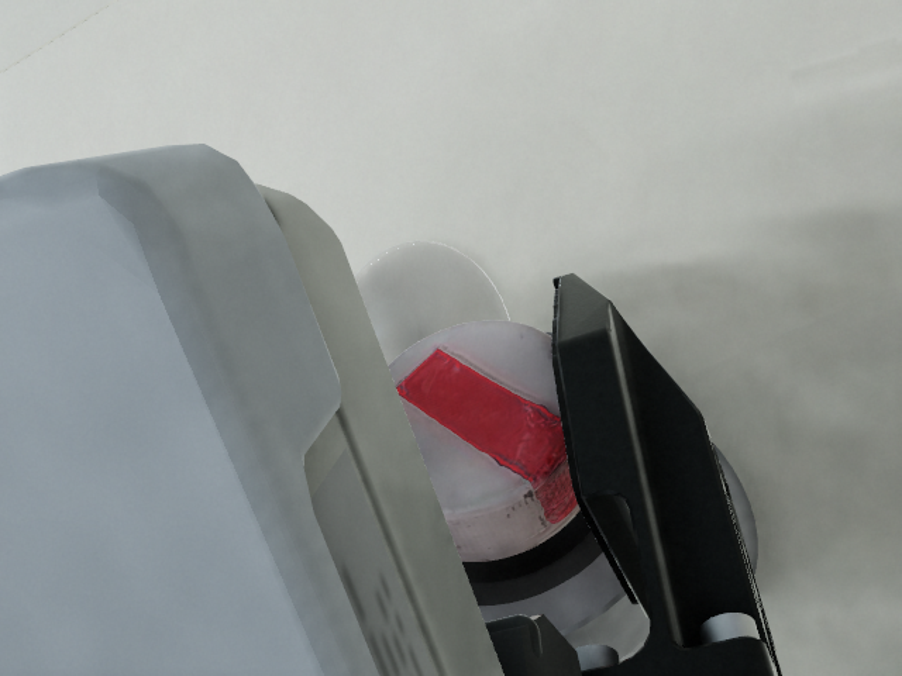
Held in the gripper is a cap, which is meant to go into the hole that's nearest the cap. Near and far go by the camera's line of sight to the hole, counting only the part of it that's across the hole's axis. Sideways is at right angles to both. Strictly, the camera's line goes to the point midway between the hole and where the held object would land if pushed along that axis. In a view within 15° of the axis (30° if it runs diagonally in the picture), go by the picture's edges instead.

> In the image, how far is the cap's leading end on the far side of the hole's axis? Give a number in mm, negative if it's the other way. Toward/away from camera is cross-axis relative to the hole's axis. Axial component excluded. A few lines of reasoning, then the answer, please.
Leading end at [489, 457], hole at [497, 472]
Gap along the axis ≈ 7.7 mm
Pushed straight in, it lands at [501, 480]
Its miss has a component of 9.5 px towards the camera
Scale that way ≈ 4.68 px/mm
Offset = 9.5 / 4.68 = 2.0 mm
Final answer: -2.0
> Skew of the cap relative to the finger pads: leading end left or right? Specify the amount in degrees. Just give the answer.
Left, 3°
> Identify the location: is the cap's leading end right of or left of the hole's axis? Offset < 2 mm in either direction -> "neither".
neither
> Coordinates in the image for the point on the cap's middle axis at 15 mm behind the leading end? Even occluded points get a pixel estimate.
[463, 406]
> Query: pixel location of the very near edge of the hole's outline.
[546, 567]
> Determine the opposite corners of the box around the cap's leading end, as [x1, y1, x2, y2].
[382, 367, 604, 562]
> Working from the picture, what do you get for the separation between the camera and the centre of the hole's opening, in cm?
17.3 cm
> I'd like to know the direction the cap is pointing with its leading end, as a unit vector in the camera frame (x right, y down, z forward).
[0.31, 0.63, 0.71]
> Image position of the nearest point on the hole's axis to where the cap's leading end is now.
[484, 449]
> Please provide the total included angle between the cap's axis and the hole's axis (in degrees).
1°
